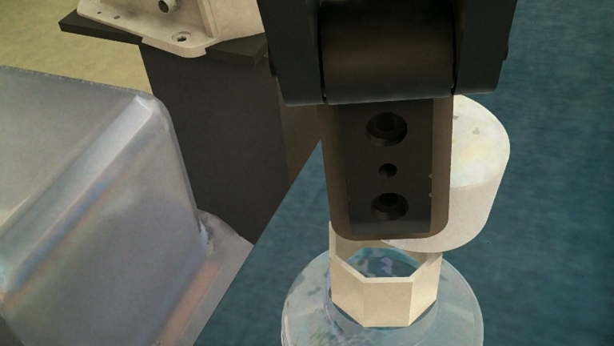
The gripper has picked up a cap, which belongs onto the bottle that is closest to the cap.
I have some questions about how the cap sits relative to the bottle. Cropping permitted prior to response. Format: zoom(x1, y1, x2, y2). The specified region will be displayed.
zoom(270, 16, 600, 346)
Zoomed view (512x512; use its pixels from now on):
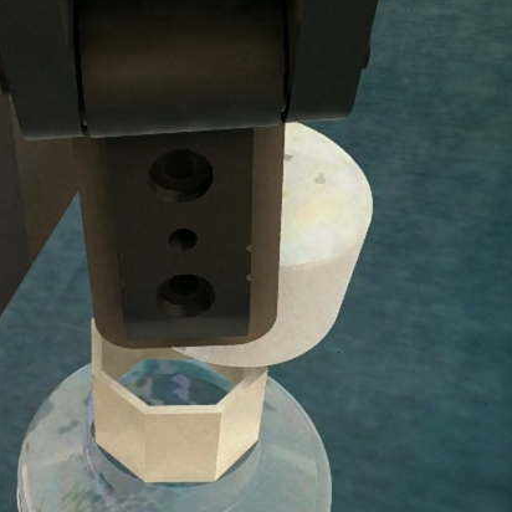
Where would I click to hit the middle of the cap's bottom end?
(226, 286)
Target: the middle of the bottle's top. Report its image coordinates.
(176, 343)
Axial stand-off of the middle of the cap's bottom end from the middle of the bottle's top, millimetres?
5.0 mm
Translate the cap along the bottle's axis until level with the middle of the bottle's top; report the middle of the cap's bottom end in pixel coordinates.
(224, 308)
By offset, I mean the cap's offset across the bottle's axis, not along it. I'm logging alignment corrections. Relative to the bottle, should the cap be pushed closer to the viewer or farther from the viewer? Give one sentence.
It should be pushed closer to the viewer.
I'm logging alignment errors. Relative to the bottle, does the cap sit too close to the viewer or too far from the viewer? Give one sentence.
It sits too far from the viewer.
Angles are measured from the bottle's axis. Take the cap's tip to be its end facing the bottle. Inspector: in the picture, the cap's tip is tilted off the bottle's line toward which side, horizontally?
Left
